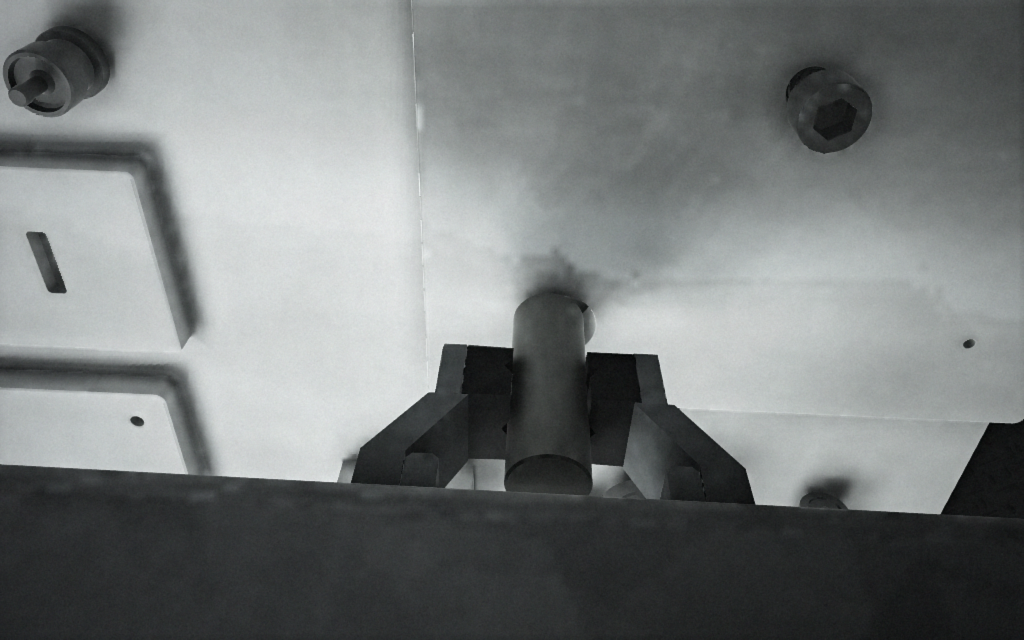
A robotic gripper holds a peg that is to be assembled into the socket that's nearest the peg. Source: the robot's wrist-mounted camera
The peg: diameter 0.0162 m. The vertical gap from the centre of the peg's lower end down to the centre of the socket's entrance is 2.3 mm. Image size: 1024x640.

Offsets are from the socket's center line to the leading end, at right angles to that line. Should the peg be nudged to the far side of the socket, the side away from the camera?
Yes
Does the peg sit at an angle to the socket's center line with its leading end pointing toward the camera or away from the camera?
toward
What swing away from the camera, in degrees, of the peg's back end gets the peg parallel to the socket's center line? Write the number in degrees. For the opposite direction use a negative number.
-2
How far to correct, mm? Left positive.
-3 mm
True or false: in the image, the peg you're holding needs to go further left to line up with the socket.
False
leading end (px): (548, 320)
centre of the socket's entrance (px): (560, 325)
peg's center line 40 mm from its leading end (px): (548, 449)
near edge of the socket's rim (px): (559, 295)
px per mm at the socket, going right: 4.2
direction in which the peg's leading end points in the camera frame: [0.04, -0.62, 0.78]
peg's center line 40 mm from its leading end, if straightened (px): (549, 443)
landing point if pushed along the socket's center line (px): (548, 314)
